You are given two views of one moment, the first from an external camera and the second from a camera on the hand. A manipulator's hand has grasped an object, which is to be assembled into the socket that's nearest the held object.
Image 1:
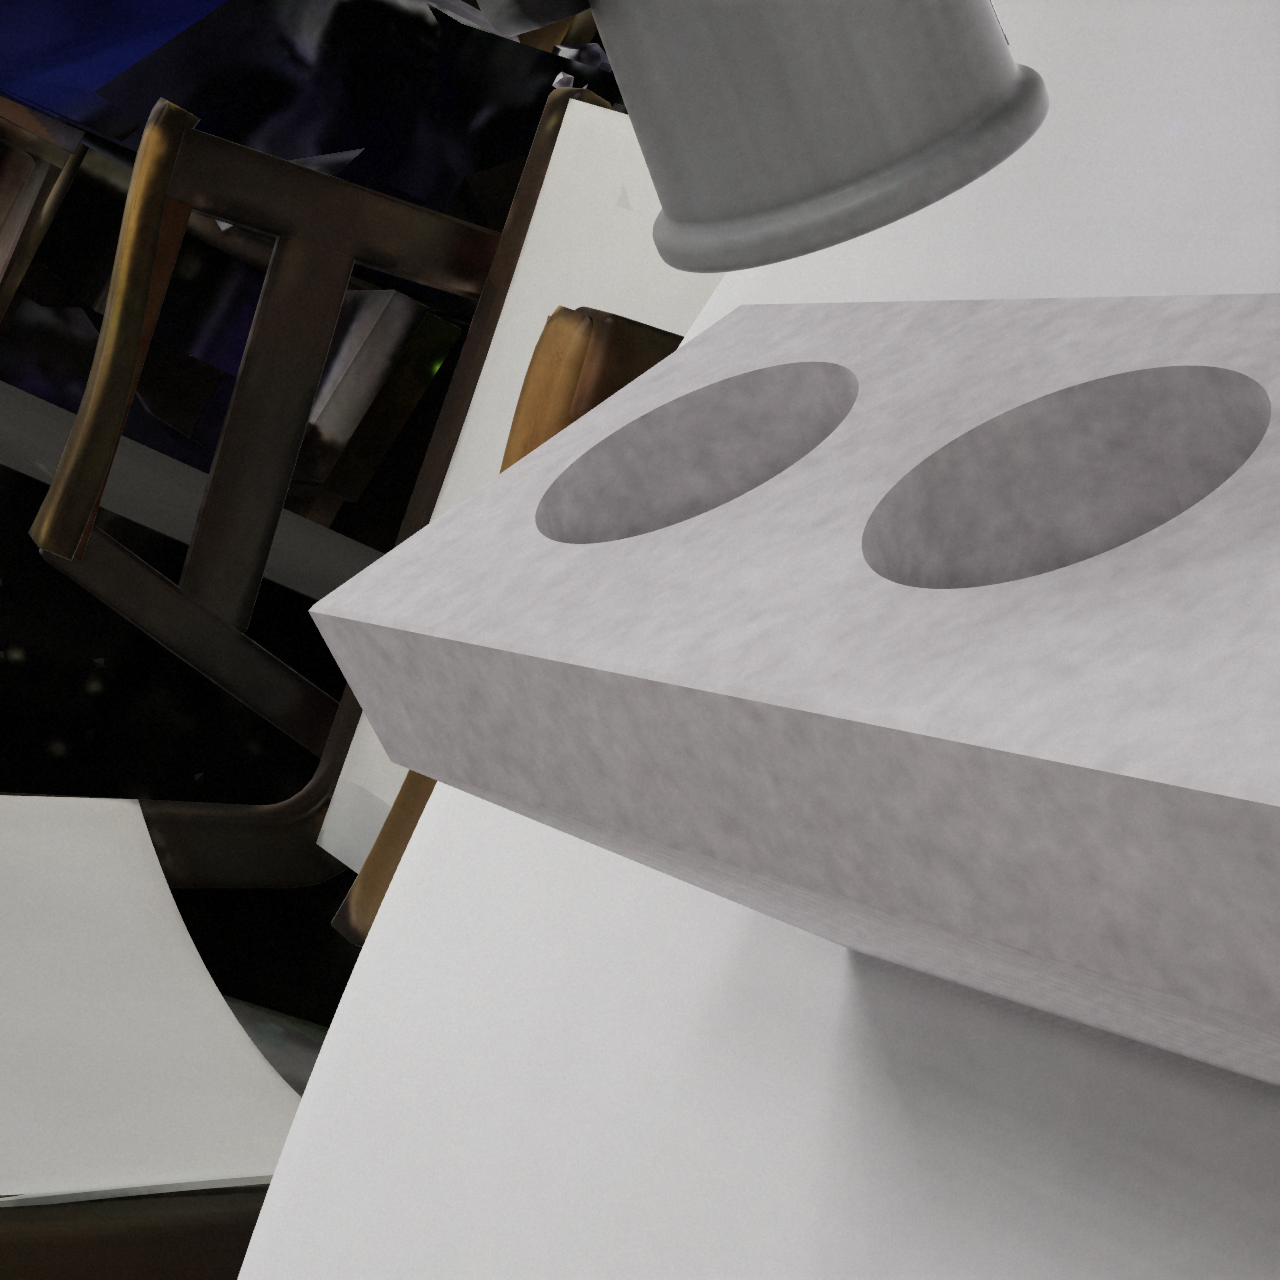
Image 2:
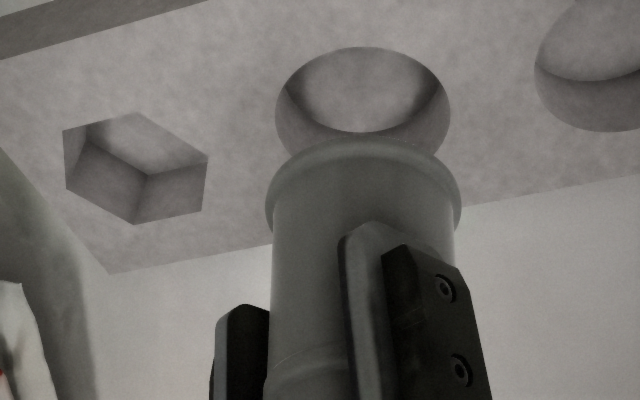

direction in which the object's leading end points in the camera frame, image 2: [0.04, -0.72, 0.69]
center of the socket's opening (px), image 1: (1060, 472)
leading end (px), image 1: (855, 184)
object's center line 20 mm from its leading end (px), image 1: (786, 11)
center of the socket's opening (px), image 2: (362, 121)
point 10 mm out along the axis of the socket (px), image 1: (1031, 397)
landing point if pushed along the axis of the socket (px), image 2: (361, 92)
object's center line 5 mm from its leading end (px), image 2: (362, 220)
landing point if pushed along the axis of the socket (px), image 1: (991, 514)
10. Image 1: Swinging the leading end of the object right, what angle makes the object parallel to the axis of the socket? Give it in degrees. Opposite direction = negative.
0.7
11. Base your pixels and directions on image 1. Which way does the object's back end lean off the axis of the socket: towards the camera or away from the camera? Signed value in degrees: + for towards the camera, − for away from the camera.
0.0
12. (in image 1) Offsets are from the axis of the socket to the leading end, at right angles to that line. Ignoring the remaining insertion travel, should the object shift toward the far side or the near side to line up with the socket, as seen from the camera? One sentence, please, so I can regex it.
It should shift toward the far side.
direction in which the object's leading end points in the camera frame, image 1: [0.39, 0.83, 0.39]
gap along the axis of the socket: 42.1 mm
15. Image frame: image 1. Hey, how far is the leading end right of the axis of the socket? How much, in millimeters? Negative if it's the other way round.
-9.1
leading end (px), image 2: (362, 204)
